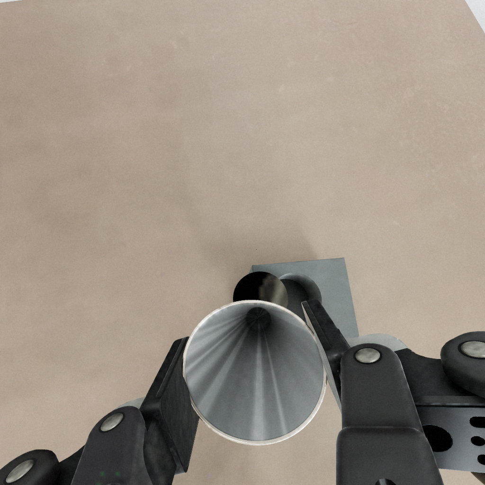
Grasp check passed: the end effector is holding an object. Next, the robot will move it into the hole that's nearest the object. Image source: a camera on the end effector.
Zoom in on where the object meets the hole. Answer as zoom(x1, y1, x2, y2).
zoom(150, 130, 400, 380)
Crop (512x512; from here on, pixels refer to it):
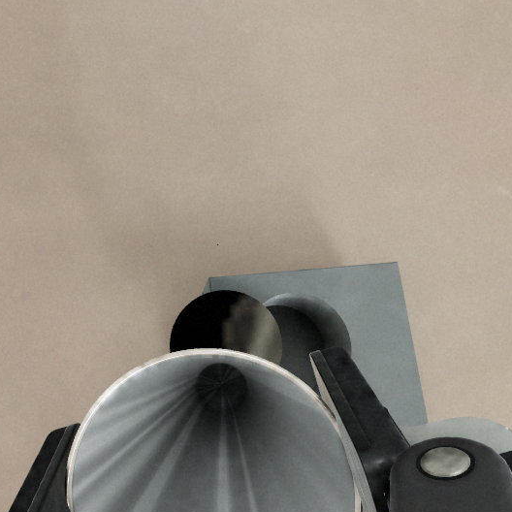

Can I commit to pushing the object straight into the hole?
Not yet. Swing the object's back end 7.2° right and 15.5° up in the image, pivoting on its leading end. Shift the object 28.9 mm right and 0.7 mm up in the image. Then push it straight in.

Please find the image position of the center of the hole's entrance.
(297, 346)

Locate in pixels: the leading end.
(225, 345)

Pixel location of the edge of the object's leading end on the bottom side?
(226, 401)

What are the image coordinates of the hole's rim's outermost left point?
(243, 346)

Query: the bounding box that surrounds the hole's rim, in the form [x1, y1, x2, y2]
[243, 292, 351, 403]

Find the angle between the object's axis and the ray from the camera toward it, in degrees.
11.7°

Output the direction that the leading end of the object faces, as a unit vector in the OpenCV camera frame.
[0.08, -0.01, 1.00]

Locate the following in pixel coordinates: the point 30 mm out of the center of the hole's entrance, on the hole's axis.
(317, 340)

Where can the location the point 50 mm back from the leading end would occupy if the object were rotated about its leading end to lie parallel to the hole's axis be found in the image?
(244, 332)

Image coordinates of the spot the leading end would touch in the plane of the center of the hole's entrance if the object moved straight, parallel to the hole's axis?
(221, 348)

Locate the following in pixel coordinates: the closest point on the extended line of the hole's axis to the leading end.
(306, 343)
